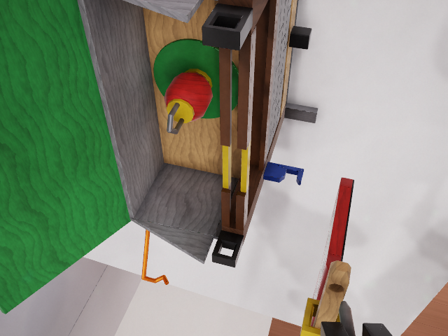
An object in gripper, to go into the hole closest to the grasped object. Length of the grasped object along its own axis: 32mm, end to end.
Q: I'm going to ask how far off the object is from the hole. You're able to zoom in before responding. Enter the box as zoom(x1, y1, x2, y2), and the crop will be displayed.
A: zoom(290, 236, 390, 336)
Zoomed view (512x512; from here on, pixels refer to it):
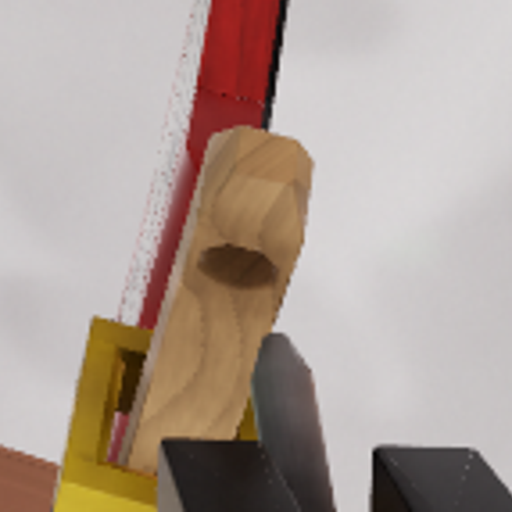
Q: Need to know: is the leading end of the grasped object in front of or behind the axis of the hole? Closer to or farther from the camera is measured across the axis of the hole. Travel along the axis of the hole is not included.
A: behind
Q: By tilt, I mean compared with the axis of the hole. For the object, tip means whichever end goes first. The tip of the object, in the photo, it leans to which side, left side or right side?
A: left
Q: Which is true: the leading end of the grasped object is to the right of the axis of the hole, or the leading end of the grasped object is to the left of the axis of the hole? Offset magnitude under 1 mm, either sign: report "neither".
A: right
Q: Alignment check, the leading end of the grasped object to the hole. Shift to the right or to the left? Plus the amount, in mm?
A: left, 3.7 mm
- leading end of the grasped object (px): (274, 336)
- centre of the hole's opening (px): (238, 268)
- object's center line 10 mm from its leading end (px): (291, 444)
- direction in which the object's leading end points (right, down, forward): [0.04, -0.70, 0.71]
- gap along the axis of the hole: 3.3 mm
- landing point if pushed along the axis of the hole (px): (278, 302)
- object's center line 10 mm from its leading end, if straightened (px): (260, 441)
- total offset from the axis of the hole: 5.6 mm
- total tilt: 15°
